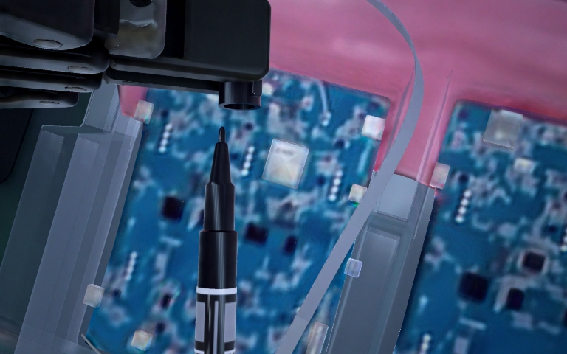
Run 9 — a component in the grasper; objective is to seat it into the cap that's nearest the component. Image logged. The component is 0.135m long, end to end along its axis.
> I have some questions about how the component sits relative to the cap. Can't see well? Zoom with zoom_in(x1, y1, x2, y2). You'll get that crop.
zoom_in(100, 70, 300, 270)
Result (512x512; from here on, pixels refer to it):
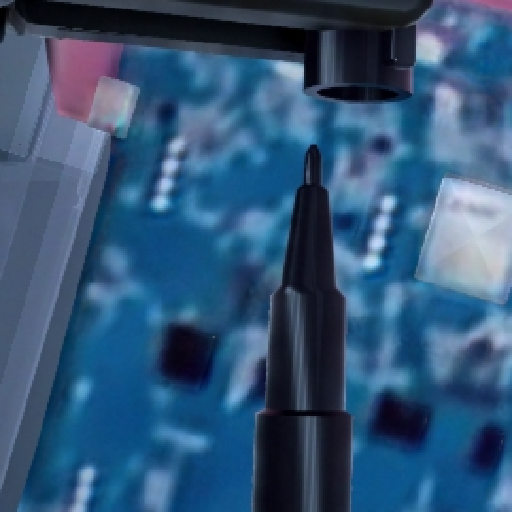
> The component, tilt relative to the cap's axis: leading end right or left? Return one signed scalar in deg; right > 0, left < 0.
-0.4
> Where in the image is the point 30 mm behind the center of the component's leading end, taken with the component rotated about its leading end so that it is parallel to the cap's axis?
[300, 450]
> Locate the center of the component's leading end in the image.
[313, 144]
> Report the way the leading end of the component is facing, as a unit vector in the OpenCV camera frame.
[0.03, -1.00, 0.07]
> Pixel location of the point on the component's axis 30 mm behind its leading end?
[303, 450]
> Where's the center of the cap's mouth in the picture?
[357, 92]
